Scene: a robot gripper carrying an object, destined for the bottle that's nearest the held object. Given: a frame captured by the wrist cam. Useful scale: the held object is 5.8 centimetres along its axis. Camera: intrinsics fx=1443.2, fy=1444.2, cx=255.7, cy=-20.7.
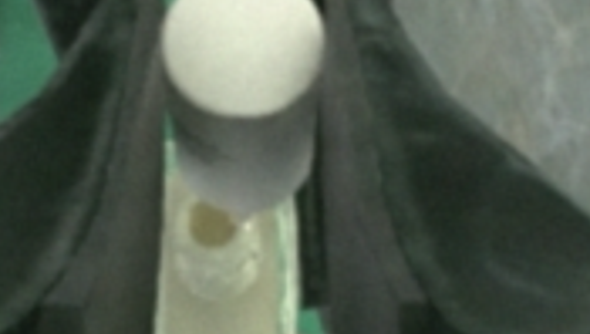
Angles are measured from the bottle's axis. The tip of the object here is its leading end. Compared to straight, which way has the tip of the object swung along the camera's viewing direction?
Away from the camera
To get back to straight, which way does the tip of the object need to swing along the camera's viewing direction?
Toward the camera
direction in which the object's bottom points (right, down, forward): [0.00, 0.43, 0.90]
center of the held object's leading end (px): [244, 215]
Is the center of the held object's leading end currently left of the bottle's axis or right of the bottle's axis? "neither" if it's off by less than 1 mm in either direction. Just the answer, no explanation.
right
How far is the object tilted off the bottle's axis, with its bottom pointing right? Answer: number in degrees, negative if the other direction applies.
-1
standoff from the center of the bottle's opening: 0.21 cm
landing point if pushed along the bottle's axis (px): [245, 221]
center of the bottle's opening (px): [213, 221]
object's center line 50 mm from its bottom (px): [242, 70]
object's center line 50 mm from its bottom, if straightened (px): [234, 40]
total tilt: 4°
